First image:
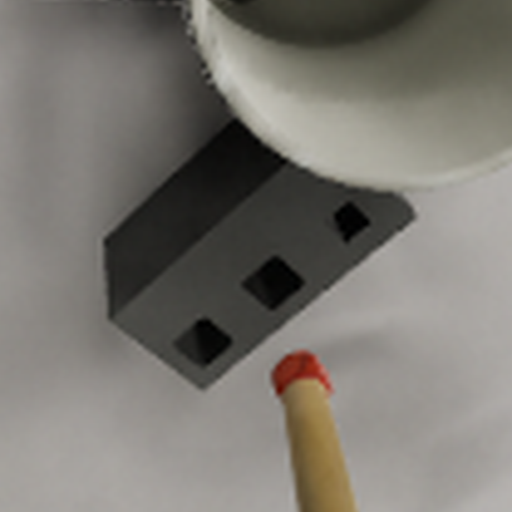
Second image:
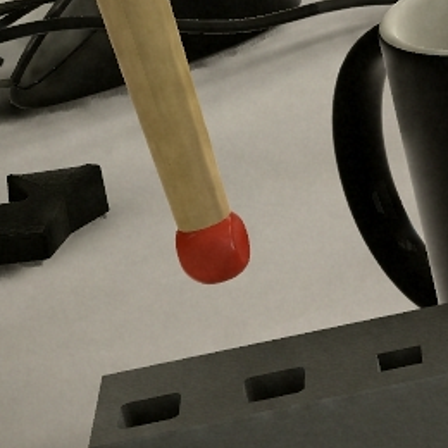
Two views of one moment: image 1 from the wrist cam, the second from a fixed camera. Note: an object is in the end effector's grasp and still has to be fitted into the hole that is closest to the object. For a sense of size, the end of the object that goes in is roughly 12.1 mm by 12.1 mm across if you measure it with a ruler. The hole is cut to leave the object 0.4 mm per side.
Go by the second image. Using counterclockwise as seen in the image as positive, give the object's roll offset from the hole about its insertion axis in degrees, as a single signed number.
-11.3
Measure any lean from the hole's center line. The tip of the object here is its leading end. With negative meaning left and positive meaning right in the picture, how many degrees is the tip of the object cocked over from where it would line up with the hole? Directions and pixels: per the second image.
3.2°
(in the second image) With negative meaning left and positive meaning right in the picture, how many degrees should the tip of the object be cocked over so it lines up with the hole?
-3.2°
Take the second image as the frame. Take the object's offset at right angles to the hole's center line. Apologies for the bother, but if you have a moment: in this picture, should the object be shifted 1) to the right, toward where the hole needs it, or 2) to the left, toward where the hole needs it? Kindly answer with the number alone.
1
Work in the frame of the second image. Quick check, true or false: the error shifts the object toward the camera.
True
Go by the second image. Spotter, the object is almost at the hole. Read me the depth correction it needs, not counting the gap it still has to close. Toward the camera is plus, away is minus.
-6 mm
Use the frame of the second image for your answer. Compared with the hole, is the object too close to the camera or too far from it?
Too close
